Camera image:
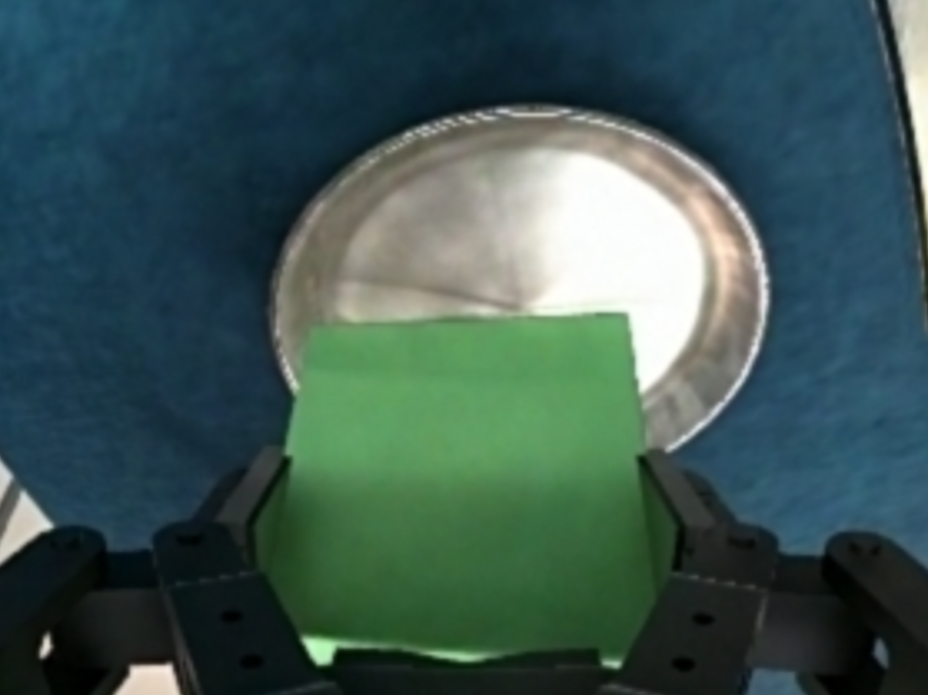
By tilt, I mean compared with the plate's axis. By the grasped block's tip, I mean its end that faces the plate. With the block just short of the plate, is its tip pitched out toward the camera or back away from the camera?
Out toward the camera

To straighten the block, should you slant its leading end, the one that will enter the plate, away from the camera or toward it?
away

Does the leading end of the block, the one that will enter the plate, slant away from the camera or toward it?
toward

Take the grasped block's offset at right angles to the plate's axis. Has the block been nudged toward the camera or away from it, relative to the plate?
Toward it

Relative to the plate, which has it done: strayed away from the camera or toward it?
toward

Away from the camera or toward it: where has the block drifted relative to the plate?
Toward it

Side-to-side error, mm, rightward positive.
-14.7 mm
